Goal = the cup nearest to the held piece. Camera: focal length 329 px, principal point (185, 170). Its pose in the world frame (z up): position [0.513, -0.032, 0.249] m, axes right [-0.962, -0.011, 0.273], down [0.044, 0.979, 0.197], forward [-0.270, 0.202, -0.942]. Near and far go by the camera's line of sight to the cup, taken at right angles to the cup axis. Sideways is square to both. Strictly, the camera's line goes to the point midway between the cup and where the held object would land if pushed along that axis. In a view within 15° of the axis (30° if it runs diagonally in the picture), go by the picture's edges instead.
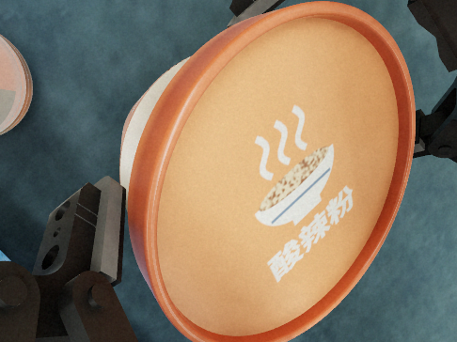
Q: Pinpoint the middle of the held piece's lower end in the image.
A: (276, 184)
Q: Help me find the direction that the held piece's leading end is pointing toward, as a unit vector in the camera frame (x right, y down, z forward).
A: [-0.49, -0.27, 0.83]
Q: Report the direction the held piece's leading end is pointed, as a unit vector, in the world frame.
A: [0.23, -0.09, -0.97]
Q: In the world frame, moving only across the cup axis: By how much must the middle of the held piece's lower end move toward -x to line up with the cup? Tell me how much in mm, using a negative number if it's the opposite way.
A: -0.2
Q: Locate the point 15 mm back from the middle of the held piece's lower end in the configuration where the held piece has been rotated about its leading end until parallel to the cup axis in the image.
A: (300, 194)
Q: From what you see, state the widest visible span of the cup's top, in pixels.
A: 237 px
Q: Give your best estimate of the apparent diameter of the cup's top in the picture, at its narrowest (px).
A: 212 px
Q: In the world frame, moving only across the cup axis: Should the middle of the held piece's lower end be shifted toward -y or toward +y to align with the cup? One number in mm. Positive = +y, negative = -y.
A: +0.6
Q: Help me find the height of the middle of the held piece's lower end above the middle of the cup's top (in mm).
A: 32.0 mm
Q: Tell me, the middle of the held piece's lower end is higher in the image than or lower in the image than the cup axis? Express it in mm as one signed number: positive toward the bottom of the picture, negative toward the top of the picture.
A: -0.6
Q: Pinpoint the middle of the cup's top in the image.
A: (239, 169)
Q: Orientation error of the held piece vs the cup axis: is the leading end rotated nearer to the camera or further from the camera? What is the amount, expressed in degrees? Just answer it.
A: nearer, 14 degrees
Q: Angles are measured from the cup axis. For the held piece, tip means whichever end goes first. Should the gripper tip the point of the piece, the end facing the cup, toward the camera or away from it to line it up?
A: Away from it
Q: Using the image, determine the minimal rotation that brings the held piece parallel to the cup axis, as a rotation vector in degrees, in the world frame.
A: [5, 13, 0]
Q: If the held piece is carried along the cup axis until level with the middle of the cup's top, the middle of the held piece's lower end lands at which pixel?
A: (239, 167)
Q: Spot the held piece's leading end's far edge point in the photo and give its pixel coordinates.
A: (353, 219)
